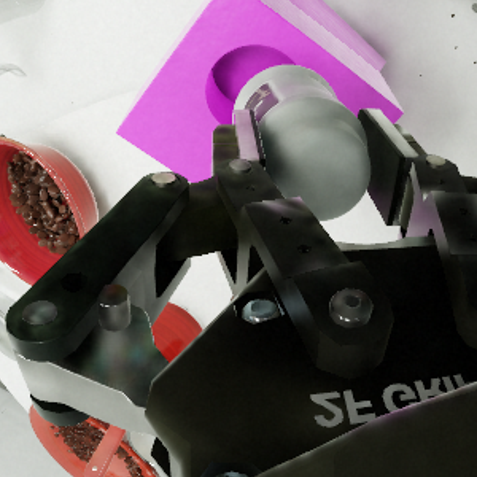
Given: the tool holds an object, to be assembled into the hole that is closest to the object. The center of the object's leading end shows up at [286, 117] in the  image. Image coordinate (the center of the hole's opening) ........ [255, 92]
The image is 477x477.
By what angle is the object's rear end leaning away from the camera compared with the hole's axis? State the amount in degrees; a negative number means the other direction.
-10.7
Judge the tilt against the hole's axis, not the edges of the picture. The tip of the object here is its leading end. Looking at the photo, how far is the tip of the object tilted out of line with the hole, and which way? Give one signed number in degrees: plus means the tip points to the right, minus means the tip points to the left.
-6.6°
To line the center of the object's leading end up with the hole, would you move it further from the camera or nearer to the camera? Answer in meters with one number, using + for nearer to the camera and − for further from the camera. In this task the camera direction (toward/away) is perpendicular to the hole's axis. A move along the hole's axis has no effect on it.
-0.0026
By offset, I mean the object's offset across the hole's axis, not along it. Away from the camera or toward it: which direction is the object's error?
Toward the camera.
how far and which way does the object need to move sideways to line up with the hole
13.1 mm left
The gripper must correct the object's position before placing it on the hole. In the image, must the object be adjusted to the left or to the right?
To the left
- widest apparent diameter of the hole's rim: 100 px
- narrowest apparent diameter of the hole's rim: 92 px
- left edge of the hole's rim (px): [205, 95]
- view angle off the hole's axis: 22.3°
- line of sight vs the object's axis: 16.7°
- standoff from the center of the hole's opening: 0.0347 m
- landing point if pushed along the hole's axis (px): [282, 86]
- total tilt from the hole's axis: 12.5°
